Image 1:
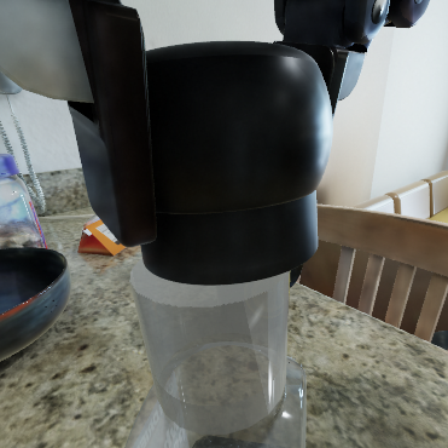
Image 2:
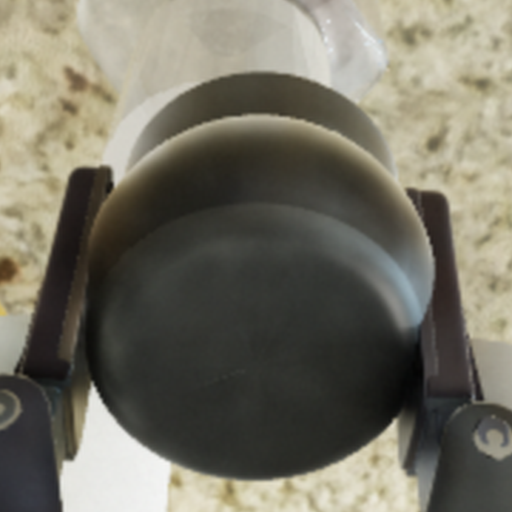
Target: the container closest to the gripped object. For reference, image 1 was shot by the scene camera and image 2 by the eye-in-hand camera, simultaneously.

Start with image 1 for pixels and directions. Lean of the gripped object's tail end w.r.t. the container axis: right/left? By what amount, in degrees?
Left, 2 deg
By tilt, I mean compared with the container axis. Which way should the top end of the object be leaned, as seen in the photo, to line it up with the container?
Right
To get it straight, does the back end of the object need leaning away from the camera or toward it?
Toward the camera
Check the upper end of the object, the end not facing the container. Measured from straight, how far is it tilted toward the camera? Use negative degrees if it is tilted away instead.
-3°
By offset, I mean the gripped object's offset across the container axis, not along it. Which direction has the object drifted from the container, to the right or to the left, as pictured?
It has drifted to the right.
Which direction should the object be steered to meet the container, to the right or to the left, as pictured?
It should be steered to the left.
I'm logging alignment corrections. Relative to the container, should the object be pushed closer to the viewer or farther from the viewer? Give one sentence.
It should be pushed closer to the viewer.
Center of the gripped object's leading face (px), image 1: (231, 245)
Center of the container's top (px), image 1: (211, 262)
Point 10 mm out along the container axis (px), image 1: (208, 227)
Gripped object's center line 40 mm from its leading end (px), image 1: (214, 82)
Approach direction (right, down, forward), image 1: [0.03, 0.90, 0.43]
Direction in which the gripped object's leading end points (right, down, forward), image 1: [0.07, 0.92, 0.39]
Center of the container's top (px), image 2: (220, 184)
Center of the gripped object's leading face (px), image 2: (261, 195)
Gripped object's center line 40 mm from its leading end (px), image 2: (256, 348)
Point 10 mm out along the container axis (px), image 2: (217, 218)
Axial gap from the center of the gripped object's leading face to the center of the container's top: 2.8 mm
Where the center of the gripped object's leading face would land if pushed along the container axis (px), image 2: (262, 186)
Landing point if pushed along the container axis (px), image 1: (232, 254)
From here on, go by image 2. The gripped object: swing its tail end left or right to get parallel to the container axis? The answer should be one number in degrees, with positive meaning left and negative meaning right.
0
